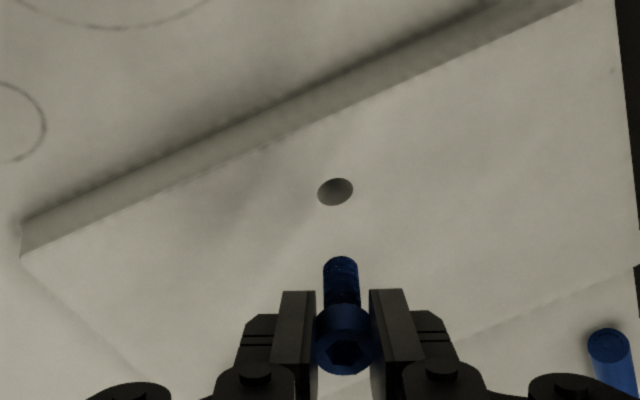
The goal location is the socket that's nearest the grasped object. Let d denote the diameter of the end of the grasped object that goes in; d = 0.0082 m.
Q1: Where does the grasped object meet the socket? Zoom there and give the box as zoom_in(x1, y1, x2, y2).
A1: zoom_in(200, 110, 490, 400)
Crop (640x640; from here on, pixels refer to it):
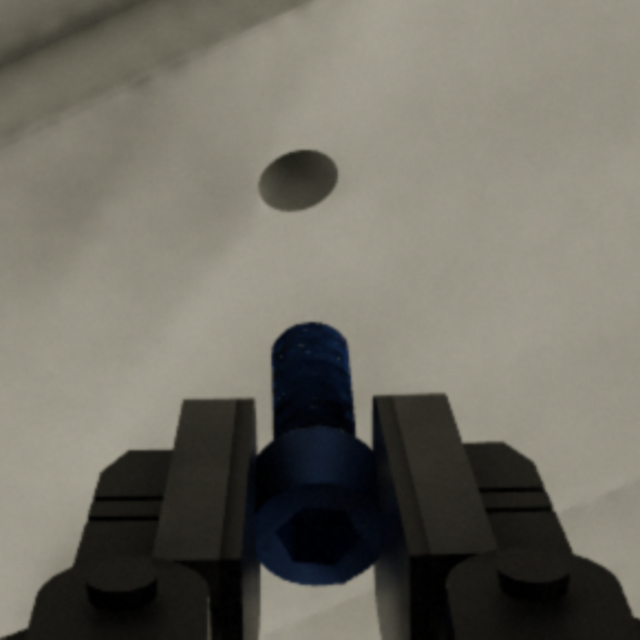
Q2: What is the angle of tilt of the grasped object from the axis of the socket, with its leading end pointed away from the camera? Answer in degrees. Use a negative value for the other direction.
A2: 15
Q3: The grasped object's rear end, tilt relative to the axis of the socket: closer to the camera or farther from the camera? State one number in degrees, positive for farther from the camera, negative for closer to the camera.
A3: -15
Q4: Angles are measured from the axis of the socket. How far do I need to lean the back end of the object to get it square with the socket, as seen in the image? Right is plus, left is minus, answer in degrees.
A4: 9°
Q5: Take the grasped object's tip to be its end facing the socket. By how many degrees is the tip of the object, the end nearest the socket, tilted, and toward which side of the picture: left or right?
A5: 9° to the right
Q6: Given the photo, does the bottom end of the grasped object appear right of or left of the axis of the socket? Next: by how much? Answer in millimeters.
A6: left, 4.7 mm
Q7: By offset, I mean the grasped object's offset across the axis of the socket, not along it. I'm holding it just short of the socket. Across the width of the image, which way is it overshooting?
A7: To the left.
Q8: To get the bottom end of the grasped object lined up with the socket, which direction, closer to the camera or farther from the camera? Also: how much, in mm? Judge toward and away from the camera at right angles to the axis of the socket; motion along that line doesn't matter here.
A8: closer, 4.1 mm
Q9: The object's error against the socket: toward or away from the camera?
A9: Away
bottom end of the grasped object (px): [309, 350]
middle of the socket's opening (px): [298, 181]
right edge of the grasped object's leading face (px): [347, 341]
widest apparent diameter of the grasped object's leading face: 77 px
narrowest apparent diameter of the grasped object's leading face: 62 px
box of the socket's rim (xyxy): [259, 151, 337, 211]
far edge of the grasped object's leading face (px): [318, 381]
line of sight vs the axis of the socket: 44°
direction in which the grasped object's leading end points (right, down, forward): [0.00, -0.51, 0.86]
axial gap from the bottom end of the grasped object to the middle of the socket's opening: 20.6 mm
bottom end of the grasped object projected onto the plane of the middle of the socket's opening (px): [267, 219]
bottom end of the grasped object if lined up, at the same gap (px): [344, 312]
